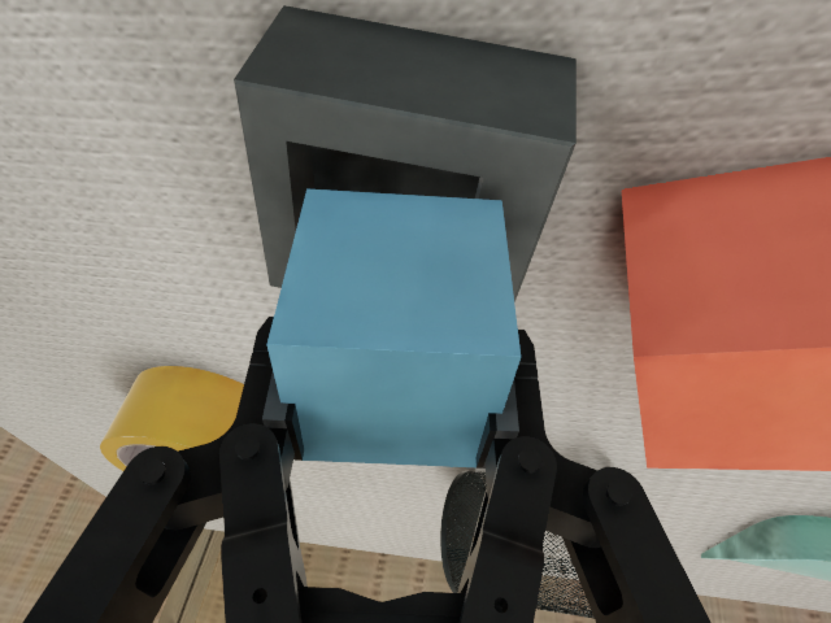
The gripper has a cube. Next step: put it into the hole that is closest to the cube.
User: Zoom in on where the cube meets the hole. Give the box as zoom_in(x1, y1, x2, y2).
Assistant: zoom_in(180, 30, 670, 520)
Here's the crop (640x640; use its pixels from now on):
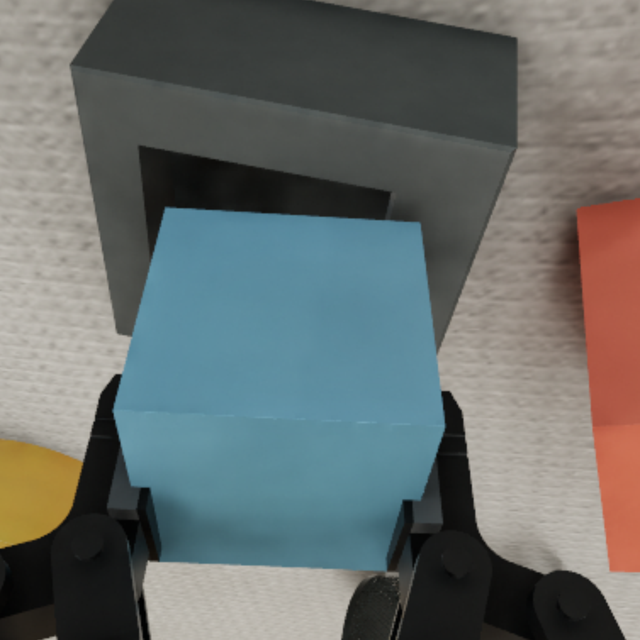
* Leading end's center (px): (288, 306)
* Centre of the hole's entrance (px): (260, 262)
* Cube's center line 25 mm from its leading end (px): (283, 394)
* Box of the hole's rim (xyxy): [137, 144, 396, 355]
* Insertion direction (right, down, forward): [0.17, -0.78, 0.60]
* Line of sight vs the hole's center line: 46.1°
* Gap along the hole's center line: 12.2 mm
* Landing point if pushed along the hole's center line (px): (298, 267)

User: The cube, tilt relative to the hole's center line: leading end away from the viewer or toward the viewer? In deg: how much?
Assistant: 4.8° away

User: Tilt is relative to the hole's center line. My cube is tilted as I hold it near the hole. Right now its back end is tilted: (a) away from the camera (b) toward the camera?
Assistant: b

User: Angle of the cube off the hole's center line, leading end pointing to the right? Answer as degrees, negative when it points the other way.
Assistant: -7.5

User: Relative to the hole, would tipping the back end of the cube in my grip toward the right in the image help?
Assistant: No

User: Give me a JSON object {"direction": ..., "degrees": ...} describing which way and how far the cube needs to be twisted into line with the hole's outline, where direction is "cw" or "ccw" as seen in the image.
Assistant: {"direction": "cw", "degrees": 2.6}
